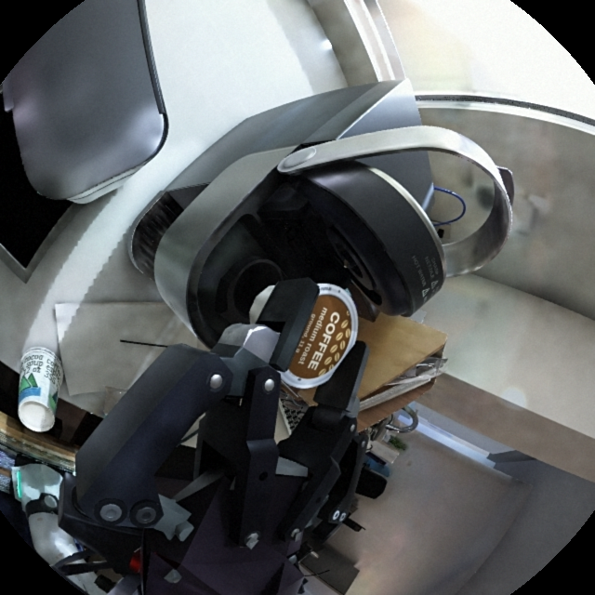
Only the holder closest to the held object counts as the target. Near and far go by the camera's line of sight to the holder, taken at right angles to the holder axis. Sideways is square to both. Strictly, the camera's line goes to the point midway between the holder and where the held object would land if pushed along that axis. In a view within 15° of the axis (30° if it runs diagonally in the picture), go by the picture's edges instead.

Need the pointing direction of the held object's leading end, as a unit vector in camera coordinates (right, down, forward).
[-0.53, -0.20, 0.82]
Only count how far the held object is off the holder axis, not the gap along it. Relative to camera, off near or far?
Near
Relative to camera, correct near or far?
Far
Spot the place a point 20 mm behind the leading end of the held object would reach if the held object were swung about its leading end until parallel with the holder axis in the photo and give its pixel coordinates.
[299, 326]
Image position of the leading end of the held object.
[276, 314]
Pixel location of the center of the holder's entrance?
[258, 291]
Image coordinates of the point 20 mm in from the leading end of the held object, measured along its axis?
[293, 323]
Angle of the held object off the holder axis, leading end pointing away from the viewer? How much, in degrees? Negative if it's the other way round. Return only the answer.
15
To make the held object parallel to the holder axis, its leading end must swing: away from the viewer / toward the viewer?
toward
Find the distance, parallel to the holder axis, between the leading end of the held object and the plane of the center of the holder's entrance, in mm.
41.0 mm
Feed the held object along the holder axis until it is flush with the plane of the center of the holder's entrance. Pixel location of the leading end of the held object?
[240, 294]
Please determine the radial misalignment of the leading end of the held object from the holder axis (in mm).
16.8
